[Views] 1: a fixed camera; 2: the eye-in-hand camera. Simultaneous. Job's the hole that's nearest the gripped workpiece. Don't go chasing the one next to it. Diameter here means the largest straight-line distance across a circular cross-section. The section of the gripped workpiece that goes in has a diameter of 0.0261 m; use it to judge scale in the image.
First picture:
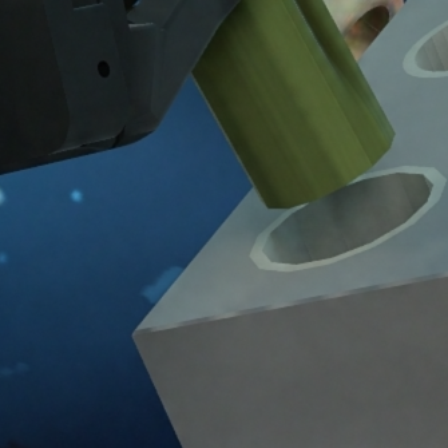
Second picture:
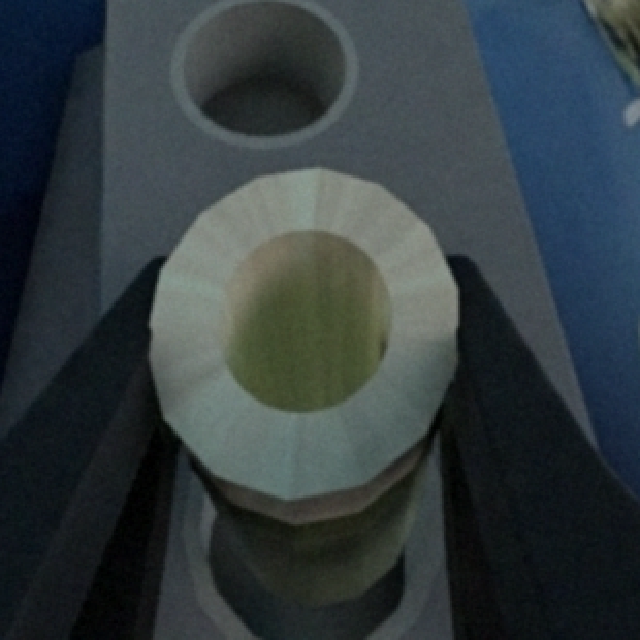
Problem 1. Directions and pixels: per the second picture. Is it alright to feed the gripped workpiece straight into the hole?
Not yet. Tilt the gripped workpiece's tail end 4.6° right and 3.5° up in the image, pivoting on its leading end. Then guide it straight in.
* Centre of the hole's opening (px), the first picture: (347,217)
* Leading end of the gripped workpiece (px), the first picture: (328,167)
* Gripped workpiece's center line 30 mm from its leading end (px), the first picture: (246,20)
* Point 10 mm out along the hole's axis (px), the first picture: (326,167)
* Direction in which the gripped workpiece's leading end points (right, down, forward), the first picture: [0.47, 0.81, 0.35]
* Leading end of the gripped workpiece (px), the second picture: (321,484)
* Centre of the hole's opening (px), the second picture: (316,508)
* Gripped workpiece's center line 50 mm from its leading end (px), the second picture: (308,366)
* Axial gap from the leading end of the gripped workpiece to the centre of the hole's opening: 9.8 mm
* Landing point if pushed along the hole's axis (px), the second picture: (317,505)
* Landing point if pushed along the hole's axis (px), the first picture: (349,216)
